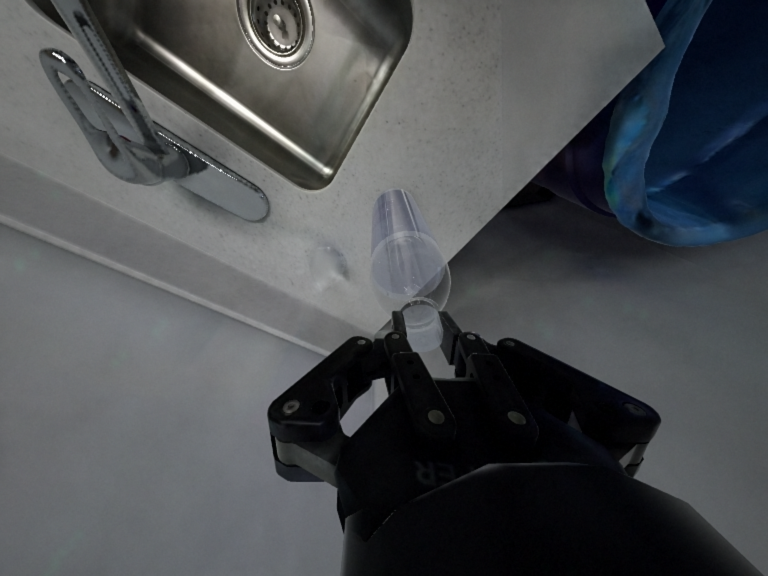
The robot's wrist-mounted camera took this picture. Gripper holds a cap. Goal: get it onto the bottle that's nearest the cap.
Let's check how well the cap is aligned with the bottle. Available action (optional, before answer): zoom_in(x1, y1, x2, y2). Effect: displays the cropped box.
zoom_in(350, 260, 450, 360)
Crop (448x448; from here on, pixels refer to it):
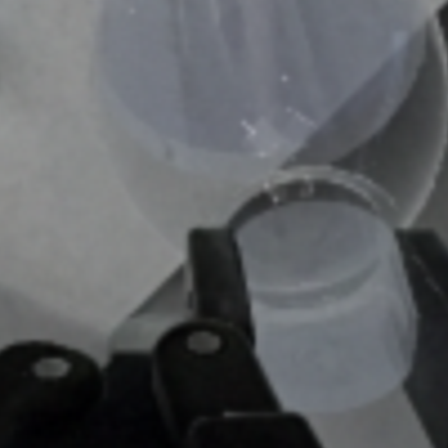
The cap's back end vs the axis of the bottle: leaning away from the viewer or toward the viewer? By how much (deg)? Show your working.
Leading end at (309, 269)
10 mm back along its center line: (317, 314)
If it were straight, that would be at (318, 313)
The difference has a component of 0.6 px away from the viewer
At about 4.54 px/mm, that's 0.6 / 4.54 = 0.1 mm
Its back end leans asin(0.1 / 10) = 1° that way, so its leading end points toward the viewer
Final answer: 1 degree away
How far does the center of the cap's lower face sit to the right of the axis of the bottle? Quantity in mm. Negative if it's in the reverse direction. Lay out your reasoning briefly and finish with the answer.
Leading end at (309, 269), bottle at (304, 254)
Gap along the axis ≈ 1.9 mm
Pushed straight on, it lands at (307, 261)
Its miss has a component of 1.3 px to the right
Scale that way ≈ 6.13 px/mm
Offset = 1.3 / 6.13 = 0.2 mm
Final answer: 0.2
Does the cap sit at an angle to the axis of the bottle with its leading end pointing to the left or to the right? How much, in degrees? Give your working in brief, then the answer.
Leading end at (309, 269)
10 mm back along its center line: (317, 314)
If it were straight, that would be at (318, 313)
The difference has a component of 1.6 px to the left
At about 6.49 px/mm, that's 1.6 / 6.49 = 0.2 mm
Its back end leans asin(0.2 / 10) = 1° that way, so its leading end points to the right
Final answer: 1 degree right
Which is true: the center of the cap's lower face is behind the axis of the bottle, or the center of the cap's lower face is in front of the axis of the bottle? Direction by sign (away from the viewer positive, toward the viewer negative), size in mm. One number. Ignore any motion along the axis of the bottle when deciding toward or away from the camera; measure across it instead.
1.7
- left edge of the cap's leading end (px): (220, 285)
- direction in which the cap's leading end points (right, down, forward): [-0.01, -0.59, 0.81]
